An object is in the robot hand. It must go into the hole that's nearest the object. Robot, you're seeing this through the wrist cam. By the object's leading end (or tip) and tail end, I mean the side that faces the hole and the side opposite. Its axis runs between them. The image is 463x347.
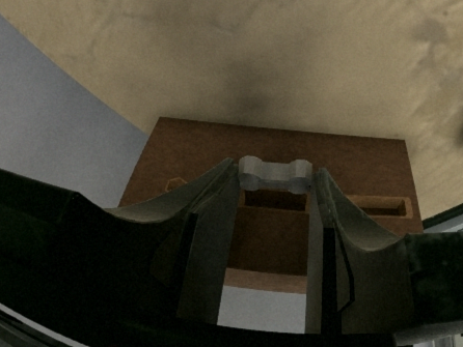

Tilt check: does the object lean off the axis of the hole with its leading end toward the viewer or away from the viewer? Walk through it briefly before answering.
If it were straight, the object would be seen about 35° from end-on
It's seen about 24° from end-on
Its tail end leans 35 - 24 = 11° toward the viewer, so its leading end points away from the viewer
=> Away

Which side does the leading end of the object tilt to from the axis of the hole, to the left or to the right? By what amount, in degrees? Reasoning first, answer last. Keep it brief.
Leading end at [274, 183]
10 mm back along its center line: [275, 174]
If it were straight, that would be at [275, 170]
The difference has a component of 0.2 px to the left
At about 2.25 px/mm, that's 0.2 / 2.25 = 0.1 mm
Its tail end leans asin(0.1 / 10) = 1° that way, so its leading end points to the right
=> Right, 1 degree

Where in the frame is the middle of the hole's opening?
[274, 199]

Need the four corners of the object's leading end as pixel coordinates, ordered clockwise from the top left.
[245, 171], [306, 176], [305, 195], [242, 190]

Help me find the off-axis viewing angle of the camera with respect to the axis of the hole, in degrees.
32 degrees

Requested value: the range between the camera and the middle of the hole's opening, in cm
16.7 cm

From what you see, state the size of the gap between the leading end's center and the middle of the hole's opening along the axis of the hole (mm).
15.0 mm

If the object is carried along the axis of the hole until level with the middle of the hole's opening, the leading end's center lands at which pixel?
[274, 200]

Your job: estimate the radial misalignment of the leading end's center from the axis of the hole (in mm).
0.4 mm
